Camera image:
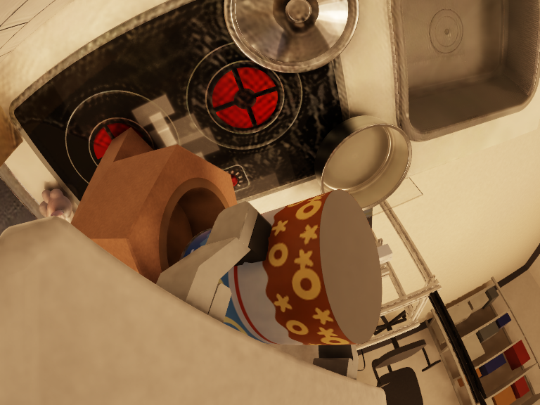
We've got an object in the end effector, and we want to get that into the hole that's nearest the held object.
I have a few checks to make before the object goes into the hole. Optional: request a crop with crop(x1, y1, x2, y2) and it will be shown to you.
crop(70, 95, 380, 405)
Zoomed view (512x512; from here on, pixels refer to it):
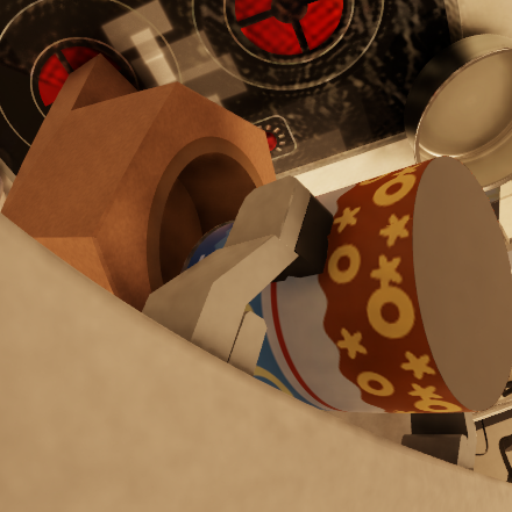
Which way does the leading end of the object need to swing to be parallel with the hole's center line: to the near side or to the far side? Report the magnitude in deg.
Near side, 18.1°
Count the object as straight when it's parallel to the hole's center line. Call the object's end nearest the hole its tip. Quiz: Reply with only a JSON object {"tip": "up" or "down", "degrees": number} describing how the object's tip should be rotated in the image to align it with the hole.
{"tip": "up", "degrees": 7.2}
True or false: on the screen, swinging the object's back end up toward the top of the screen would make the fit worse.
True
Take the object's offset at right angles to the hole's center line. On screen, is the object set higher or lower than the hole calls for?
lower
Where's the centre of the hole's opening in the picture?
(224, 250)
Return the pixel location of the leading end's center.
(255, 312)
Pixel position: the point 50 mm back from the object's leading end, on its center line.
(376, 297)
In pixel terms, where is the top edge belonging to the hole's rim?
(227, 155)
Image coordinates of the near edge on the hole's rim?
(159, 241)
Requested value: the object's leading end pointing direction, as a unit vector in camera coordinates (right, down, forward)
[-0.77, 0.27, 0.57]
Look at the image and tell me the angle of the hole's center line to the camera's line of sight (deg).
56.5°
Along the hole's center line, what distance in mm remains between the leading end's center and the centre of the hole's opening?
12.2 mm
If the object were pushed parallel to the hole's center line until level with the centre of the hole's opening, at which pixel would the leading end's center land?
(225, 310)
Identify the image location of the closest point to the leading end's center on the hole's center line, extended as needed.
(253, 250)
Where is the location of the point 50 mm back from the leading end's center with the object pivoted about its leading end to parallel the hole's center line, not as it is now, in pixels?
(399, 315)
